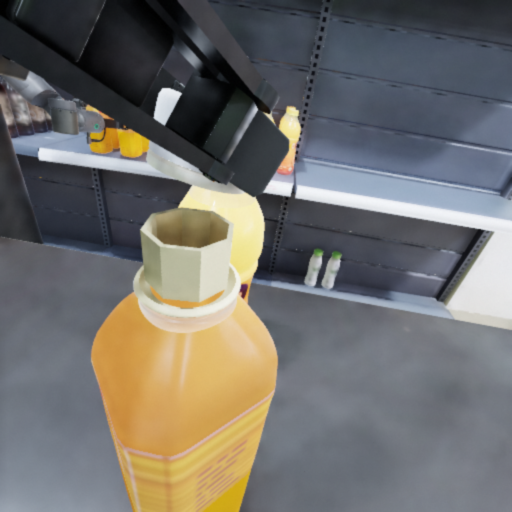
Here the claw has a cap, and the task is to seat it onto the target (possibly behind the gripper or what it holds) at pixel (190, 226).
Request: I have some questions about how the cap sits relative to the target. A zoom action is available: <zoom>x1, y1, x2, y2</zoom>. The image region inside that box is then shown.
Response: <zoom>110, 110, 280, 280</zoom>
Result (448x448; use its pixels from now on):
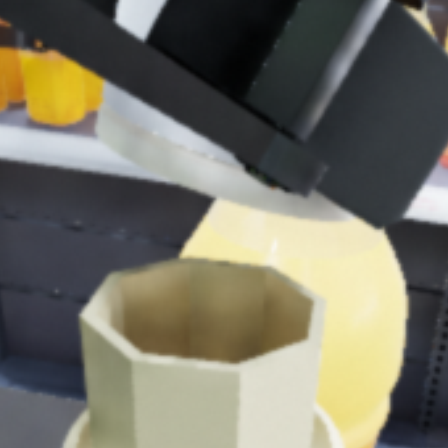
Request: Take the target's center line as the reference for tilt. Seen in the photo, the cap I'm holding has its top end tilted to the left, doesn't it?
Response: No
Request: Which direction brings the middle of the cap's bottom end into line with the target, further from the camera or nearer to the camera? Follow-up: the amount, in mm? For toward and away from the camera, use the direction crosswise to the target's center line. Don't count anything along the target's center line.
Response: Nearer, 17.9 mm
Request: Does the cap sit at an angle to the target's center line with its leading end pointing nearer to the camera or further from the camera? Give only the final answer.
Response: Nearer
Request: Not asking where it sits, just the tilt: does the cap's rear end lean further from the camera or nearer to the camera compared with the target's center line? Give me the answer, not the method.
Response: Further
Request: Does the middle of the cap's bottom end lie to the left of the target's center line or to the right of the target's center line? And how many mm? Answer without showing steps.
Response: Right, 2.3 mm
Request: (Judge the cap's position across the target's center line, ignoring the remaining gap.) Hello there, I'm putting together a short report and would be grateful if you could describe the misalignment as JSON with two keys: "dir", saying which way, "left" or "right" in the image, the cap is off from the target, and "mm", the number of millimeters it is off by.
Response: {"dir": "right", "mm": 2.3}
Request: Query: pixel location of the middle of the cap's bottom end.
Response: (234, 171)
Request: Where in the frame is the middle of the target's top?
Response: (211, 307)
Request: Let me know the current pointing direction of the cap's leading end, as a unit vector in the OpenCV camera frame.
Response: [-0.33, 0.85, 0.40]
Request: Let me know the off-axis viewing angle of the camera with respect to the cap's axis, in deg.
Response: 78°
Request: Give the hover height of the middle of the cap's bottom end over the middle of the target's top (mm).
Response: 9.4 mm
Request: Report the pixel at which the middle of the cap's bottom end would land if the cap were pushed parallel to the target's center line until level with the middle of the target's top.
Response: (232, 242)
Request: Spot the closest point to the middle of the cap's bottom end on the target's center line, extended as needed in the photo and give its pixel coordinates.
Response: (212, 225)
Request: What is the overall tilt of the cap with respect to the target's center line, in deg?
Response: 14°
